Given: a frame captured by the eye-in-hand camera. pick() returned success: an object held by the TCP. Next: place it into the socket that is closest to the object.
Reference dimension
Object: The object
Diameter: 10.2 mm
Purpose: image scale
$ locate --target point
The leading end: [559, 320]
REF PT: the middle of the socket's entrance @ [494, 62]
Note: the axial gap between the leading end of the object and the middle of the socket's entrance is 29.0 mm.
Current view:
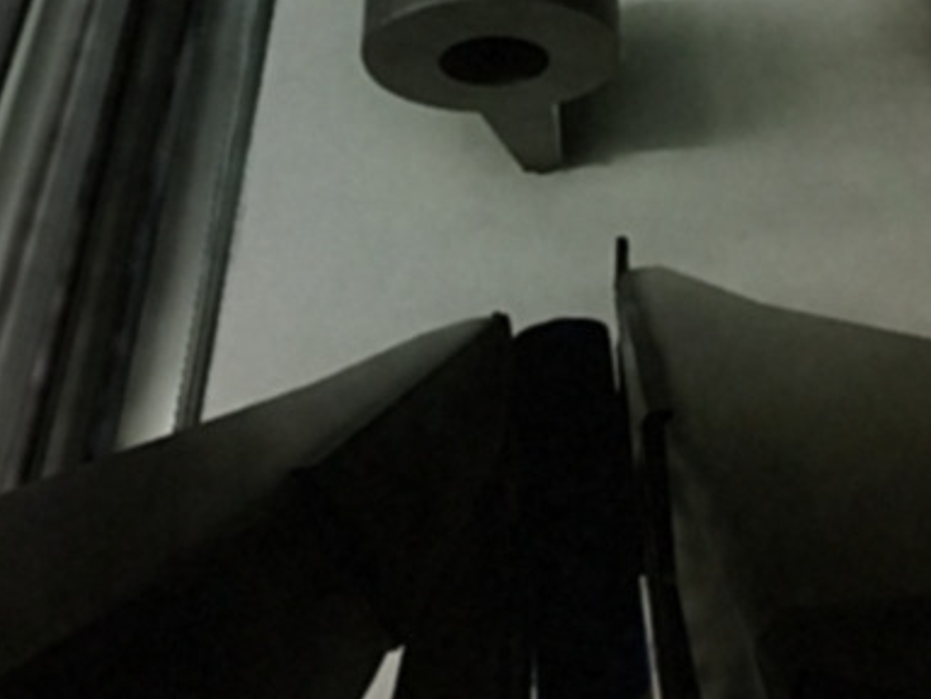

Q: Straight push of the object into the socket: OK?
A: Not yet. Tilt the object's back end 2° to the left and 6° away from the viewer, pivoting on its leading end. Shift the object 6 mm to the left and 4 mm toward the viewer. Then push it straight in.

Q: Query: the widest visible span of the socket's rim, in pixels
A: 111 px

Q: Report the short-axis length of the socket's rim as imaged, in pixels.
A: 49 px

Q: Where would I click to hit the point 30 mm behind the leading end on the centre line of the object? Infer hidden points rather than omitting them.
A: [594, 676]

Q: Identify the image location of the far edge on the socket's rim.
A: [496, 85]

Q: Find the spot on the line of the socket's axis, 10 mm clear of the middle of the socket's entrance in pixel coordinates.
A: [495, 142]

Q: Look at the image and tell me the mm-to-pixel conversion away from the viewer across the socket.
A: 3.8

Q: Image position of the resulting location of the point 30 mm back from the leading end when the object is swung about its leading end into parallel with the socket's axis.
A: [577, 674]

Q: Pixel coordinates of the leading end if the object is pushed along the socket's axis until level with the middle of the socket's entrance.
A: [547, 75]
